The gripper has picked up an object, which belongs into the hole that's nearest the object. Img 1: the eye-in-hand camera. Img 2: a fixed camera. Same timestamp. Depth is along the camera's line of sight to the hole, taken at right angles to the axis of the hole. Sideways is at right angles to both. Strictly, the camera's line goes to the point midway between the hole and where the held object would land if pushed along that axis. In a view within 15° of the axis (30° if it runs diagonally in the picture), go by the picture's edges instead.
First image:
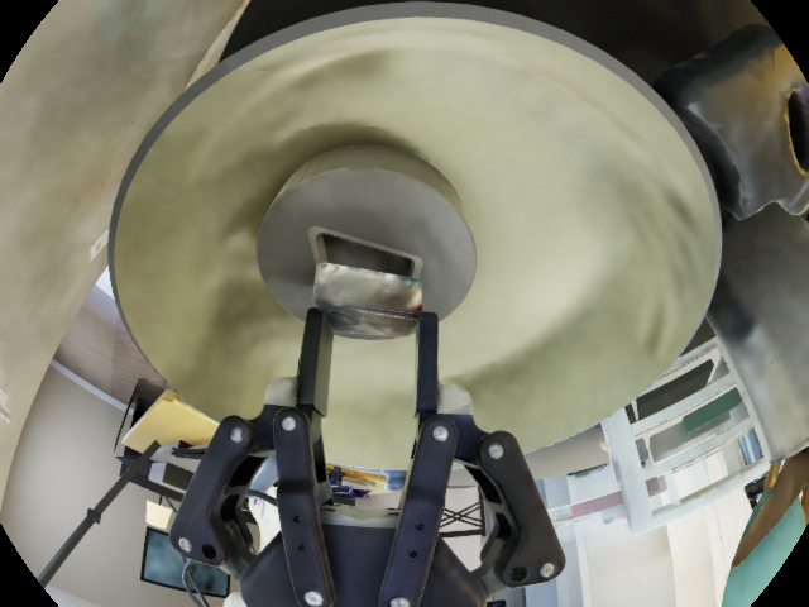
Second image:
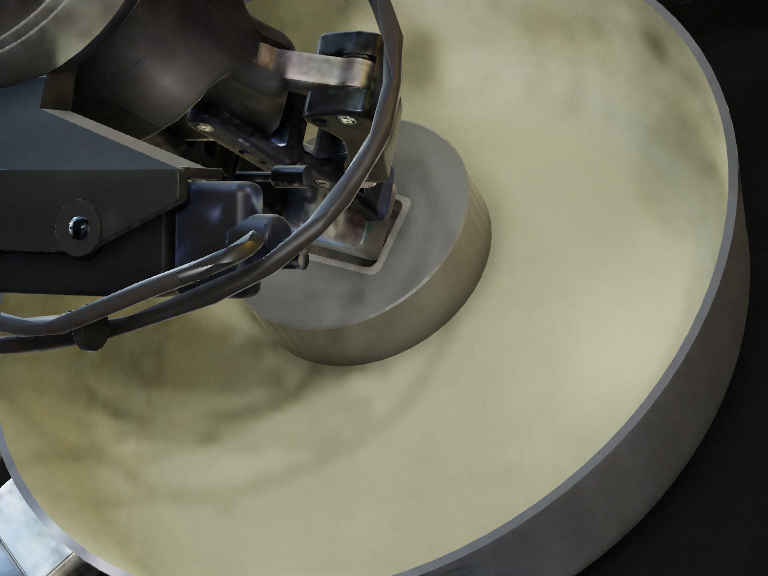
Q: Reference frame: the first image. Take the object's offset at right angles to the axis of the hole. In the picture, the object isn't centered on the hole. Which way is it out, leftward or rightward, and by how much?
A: Rightward, 2.9 mm
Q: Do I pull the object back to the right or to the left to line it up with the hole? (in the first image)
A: left
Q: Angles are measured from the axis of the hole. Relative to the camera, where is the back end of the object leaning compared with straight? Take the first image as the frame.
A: Away from the camera
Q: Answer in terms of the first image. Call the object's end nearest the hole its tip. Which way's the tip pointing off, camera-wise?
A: Toward the camera.
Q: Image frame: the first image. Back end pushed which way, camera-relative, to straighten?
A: Toward the camera.
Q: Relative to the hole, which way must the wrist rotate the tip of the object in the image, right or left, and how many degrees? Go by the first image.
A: Right, 3.6 degrees
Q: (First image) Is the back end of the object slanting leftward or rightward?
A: It slants rightward.
